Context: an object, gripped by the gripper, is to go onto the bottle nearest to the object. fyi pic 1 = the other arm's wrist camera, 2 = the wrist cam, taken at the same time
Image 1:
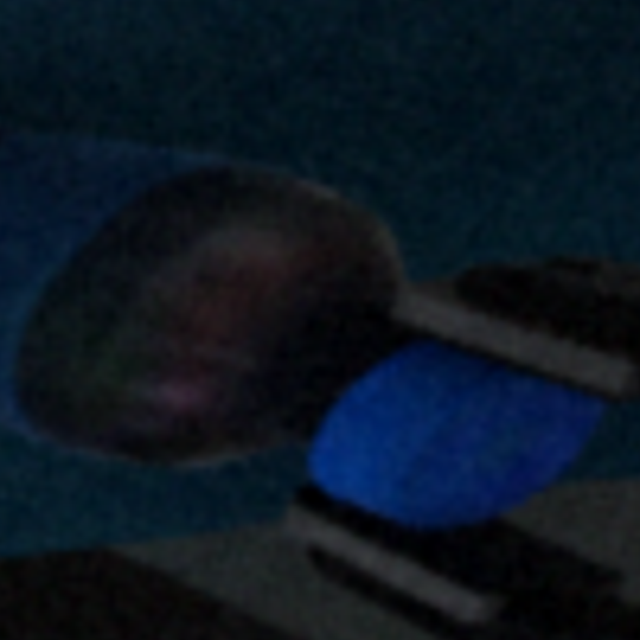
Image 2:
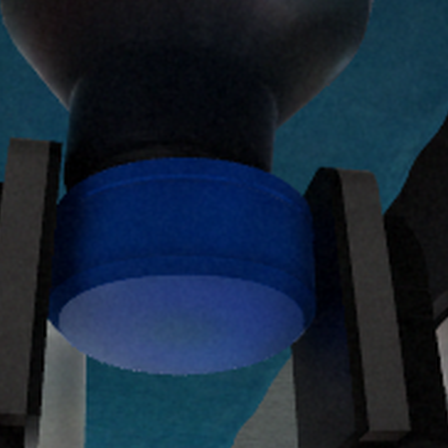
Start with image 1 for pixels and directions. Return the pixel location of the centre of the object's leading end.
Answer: (417, 414)
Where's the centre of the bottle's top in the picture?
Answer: (412, 392)
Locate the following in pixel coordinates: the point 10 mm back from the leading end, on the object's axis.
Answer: (476, 437)
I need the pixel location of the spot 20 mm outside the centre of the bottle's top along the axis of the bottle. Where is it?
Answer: (537, 430)
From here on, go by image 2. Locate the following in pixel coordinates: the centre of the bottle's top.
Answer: (164, 198)
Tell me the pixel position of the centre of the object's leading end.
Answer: (182, 227)
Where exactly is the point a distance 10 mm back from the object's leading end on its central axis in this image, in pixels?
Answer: (183, 294)
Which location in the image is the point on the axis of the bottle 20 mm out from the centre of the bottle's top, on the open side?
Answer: (151, 335)
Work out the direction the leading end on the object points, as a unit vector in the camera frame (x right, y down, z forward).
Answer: [-0.02, -0.83, 0.56]
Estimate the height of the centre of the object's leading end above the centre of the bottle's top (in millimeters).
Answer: 3.3 mm
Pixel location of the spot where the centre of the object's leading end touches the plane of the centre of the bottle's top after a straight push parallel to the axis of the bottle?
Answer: (183, 206)
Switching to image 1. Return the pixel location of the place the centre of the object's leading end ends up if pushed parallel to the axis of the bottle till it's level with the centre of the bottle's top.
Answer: (398, 407)
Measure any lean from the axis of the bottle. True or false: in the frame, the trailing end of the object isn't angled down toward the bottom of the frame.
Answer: False
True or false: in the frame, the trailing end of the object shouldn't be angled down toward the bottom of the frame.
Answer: True
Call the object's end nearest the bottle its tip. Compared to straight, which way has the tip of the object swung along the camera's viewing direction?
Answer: Toward the camera
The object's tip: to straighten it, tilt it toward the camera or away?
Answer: Away, by 3°.
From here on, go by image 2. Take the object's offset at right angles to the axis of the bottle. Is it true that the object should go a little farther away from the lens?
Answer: No
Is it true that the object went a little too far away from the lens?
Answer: Yes
